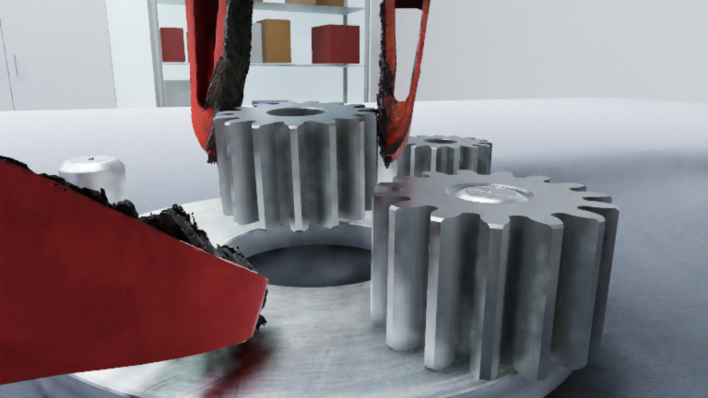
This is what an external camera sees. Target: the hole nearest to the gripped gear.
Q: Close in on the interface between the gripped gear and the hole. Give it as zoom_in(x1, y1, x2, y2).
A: zoom_in(80, 0, 470, 390)
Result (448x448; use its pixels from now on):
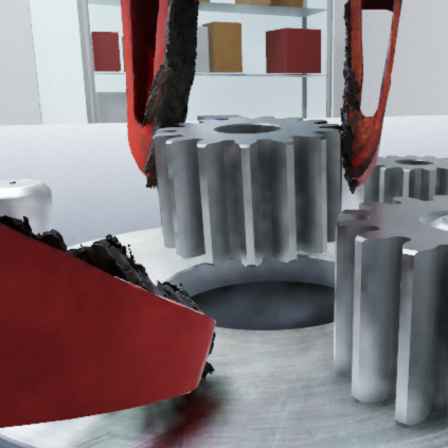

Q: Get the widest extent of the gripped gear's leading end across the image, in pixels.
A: 178 px

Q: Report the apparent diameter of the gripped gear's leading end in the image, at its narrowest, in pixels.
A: 58 px

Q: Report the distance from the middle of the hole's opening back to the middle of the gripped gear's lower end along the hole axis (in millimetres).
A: 11.0 mm

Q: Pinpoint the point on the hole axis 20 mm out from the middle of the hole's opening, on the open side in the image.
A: [270, 201]

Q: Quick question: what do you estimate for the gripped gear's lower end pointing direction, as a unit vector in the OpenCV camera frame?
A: [0.02, 0.95, 0.31]

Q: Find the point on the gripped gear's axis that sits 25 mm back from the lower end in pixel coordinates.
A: [248, 129]

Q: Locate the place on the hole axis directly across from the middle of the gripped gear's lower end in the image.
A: [270, 240]

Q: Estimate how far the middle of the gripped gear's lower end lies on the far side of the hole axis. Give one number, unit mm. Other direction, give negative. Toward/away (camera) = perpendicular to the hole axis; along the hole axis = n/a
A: 5.5

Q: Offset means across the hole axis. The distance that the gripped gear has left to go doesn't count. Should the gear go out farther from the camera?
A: No

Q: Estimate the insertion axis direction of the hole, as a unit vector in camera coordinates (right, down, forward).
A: [0.00, 0.97, 0.24]

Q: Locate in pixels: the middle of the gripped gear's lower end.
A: [254, 234]

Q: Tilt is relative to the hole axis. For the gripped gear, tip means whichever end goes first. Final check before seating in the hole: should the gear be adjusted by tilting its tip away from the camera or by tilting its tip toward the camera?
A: It should be adjusted by tilting its tip 4° toward the camera.

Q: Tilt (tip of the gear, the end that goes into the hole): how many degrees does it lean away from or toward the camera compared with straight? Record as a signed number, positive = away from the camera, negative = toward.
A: 4°

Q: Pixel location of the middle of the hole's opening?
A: [271, 285]

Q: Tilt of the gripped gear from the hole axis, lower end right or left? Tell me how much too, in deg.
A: Right, 2°

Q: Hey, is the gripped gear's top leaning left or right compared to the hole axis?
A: Left

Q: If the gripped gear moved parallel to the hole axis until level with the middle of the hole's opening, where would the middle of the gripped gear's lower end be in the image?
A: [255, 278]

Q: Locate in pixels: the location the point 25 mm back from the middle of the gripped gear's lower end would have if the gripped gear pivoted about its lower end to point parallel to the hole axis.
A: [252, 128]
